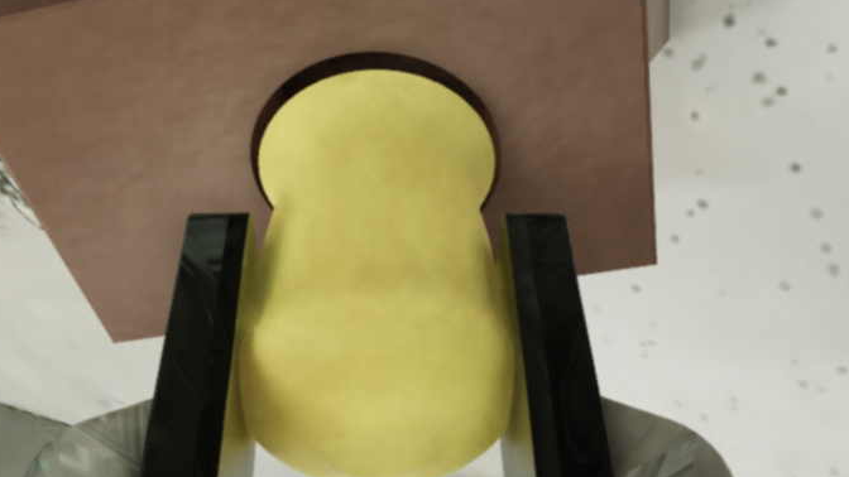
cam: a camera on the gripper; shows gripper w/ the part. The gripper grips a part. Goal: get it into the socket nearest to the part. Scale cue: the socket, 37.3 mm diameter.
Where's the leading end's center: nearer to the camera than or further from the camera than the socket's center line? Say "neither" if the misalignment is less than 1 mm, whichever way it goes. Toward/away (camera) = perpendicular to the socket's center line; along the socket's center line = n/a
neither
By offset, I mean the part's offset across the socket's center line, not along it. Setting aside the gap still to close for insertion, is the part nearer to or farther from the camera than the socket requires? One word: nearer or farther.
nearer
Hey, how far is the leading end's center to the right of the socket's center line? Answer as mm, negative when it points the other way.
0.2
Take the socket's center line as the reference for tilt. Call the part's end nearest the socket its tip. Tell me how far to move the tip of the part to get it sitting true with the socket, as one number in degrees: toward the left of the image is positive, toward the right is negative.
-2°
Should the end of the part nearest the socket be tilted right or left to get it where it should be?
right
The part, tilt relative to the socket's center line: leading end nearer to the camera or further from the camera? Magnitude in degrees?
Nearer, 3°
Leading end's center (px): [376, 167]
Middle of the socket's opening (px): [375, 163]
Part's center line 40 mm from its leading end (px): [376, 390]
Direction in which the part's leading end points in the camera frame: [-0.01, -0.67, 0.74]
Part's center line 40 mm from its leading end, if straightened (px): [366, 378]
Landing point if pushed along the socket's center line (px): [377, 159]
